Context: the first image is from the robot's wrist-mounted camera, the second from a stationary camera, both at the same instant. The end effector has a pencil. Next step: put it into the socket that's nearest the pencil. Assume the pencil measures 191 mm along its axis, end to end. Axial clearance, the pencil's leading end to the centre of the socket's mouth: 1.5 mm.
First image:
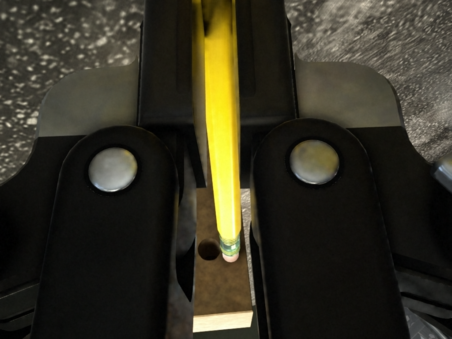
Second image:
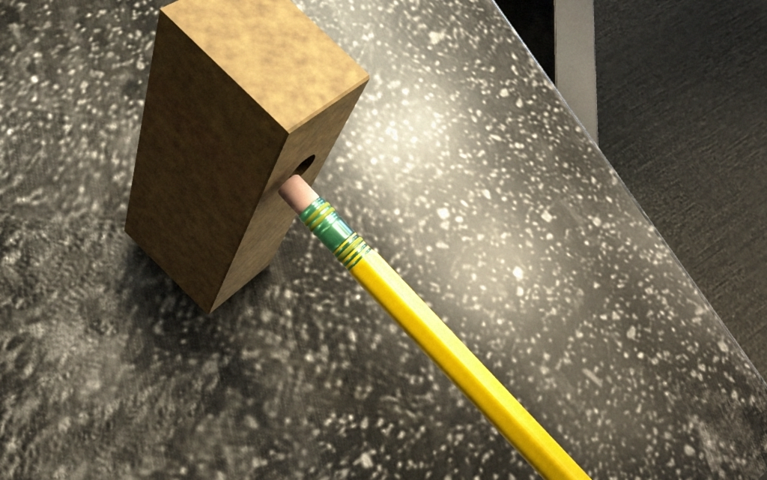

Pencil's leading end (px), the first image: [230, 255]
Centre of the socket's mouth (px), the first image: [209, 249]
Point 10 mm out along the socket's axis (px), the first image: [207, 241]
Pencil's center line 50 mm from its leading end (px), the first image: [227, 193]
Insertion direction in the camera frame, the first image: [0.02, 0.45, 0.89]
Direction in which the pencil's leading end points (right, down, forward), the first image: [0.03, 0.52, 0.85]
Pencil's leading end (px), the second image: [286, 182]
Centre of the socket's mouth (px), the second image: [301, 169]
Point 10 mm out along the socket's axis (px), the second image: [332, 198]
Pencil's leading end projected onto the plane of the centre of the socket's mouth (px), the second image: [281, 177]
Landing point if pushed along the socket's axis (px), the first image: [230, 256]
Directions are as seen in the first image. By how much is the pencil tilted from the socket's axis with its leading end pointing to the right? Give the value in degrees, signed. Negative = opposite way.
0.3
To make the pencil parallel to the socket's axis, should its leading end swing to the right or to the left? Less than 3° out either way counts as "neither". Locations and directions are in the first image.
neither
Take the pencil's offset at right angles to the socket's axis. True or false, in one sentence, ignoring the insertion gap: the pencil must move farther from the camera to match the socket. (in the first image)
True, it must move farther from the camera.
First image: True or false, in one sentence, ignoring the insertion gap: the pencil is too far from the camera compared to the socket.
False, it is not too far from the camera.
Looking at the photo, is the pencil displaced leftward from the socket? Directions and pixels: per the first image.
No
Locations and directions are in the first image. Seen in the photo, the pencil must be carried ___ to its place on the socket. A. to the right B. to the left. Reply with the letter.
B
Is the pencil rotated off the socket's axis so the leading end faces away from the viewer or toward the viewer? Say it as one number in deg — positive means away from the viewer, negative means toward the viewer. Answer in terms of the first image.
-4.8
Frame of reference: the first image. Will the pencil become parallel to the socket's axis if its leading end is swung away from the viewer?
Yes
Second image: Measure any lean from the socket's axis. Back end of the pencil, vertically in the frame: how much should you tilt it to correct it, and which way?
2.5°, up
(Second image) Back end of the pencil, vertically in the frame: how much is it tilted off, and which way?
2.5°, down
